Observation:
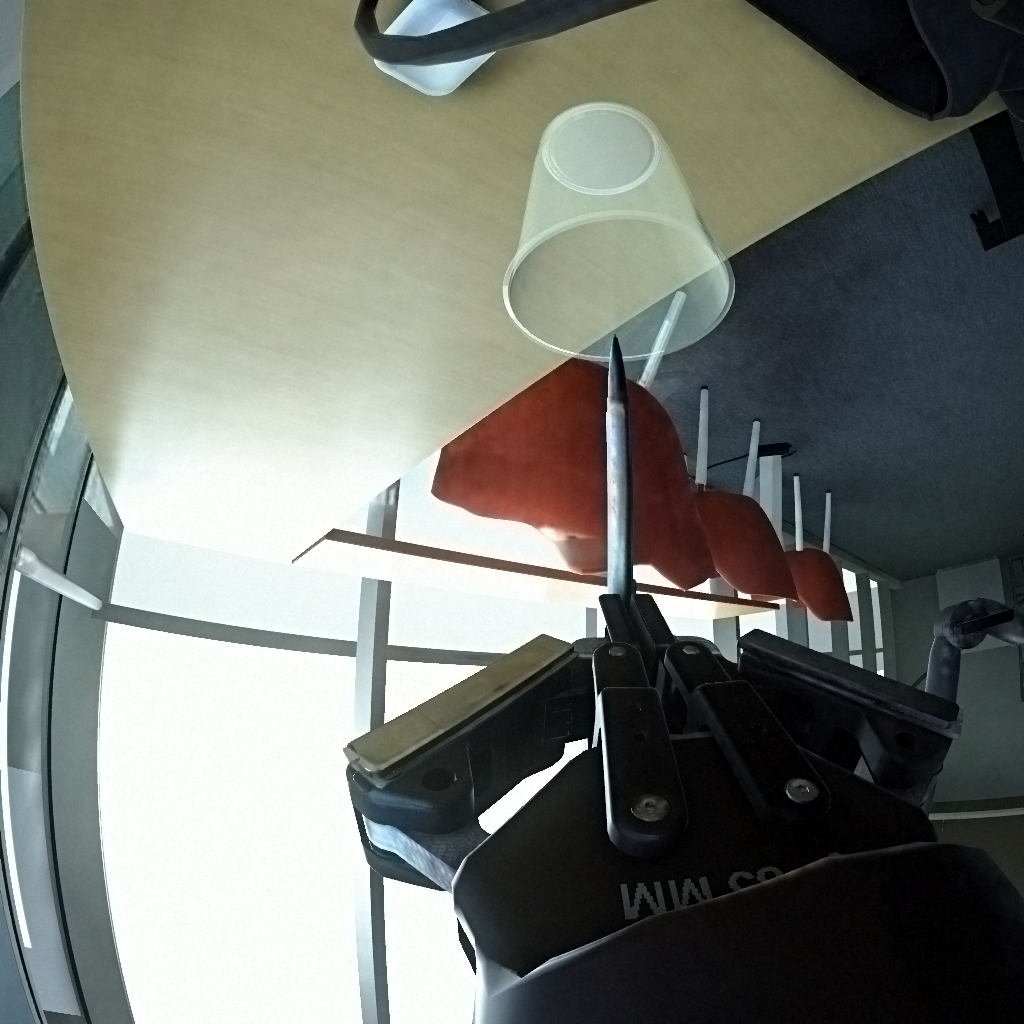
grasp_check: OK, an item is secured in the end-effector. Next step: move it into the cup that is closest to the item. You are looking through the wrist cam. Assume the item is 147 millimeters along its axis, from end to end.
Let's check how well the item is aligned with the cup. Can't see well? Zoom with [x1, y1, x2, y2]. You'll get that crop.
[380, 40, 870, 530]
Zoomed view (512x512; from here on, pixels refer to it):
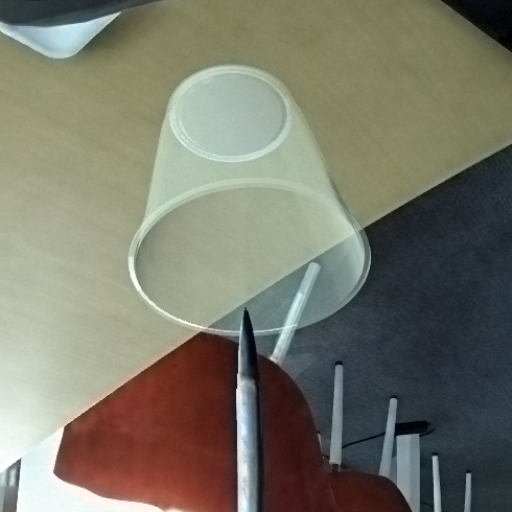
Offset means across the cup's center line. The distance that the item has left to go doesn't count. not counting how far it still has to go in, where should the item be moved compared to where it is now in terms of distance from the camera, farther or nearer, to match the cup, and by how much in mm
farther, 6 mm
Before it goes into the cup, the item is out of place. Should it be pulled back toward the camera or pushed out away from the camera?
Pushed out
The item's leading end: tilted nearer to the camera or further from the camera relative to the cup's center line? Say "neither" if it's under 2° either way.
nearer
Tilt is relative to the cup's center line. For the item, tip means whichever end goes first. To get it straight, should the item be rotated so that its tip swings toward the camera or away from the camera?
Away from the camera
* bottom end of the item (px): x=245, y=307
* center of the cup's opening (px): x=251, y=270
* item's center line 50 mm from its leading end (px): x=249, y=443
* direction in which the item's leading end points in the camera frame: [0.02, -0.99, 0.10]
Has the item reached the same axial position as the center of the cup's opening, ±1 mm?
no
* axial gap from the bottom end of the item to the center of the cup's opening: 23 mm
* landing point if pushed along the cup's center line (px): x=240, y=261
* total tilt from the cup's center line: 12°
